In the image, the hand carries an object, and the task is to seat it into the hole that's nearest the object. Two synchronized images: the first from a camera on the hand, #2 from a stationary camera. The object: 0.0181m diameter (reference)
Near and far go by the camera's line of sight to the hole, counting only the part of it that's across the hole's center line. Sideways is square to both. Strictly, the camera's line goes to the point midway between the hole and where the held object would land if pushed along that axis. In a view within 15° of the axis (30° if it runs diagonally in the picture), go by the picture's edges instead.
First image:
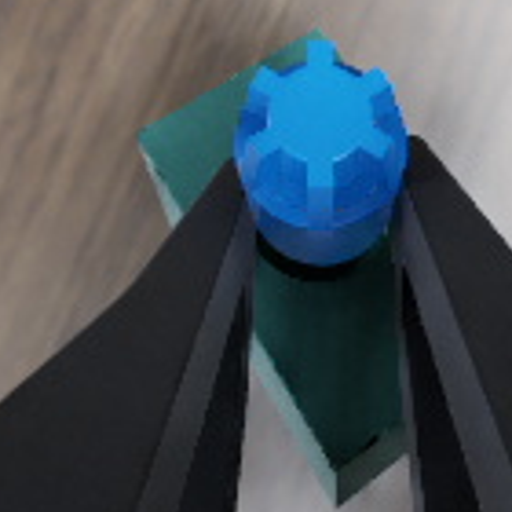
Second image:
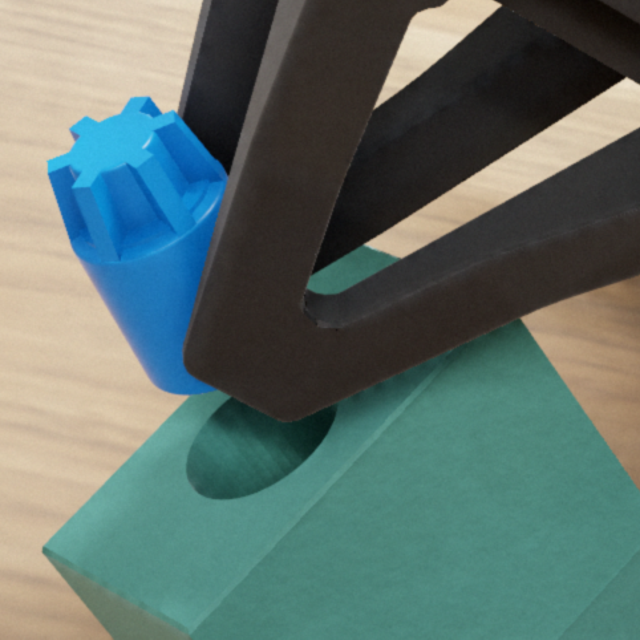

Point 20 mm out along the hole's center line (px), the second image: (168, 309)
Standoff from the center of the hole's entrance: 13 mm
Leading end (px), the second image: (221, 340)
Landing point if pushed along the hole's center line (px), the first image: (322, 227)
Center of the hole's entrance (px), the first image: (317, 208)
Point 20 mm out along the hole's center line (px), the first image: (315, 146)
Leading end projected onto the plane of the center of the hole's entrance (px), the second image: (281, 419)
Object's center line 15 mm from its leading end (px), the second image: (164, 238)
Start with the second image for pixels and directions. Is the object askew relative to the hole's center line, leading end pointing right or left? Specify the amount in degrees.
7° left
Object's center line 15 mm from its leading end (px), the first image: (320, 153)
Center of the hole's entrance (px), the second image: (261, 433)
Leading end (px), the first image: (321, 190)
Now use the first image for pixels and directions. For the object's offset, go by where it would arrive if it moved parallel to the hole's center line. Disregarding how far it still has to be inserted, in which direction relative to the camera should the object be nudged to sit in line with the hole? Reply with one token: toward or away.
away
